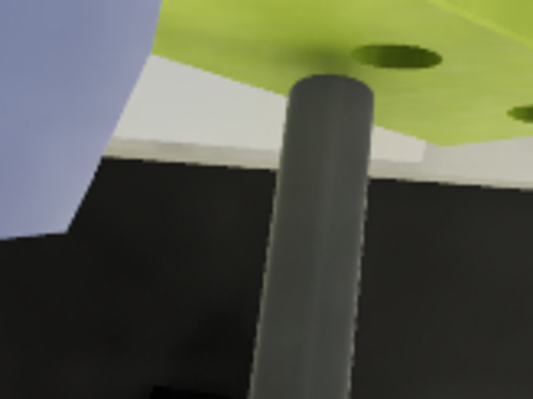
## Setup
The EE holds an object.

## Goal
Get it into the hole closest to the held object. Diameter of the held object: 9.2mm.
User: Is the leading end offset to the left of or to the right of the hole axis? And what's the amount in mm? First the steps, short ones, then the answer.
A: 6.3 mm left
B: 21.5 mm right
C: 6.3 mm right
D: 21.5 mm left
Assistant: Leading end at (332, 89), hole at (396, 57)
Gap along the axis ≈ 2.9 mm
Pushed straight in, it lands at (335, 63)
Its miss has a component of 59.9 px to the left
Scale that way ≈ 9.54 px/mm
Offset = 59.9 / 9.54 = 6.3 mm
Answer: A
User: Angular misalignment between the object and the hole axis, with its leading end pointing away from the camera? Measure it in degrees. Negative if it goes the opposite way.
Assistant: +12
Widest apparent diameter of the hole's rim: 94 px
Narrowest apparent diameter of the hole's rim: 25 px
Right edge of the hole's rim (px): (443, 60)
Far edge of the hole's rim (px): (394, 69)
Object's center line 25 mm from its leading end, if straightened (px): (307, 339)
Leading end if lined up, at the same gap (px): (393, 84)
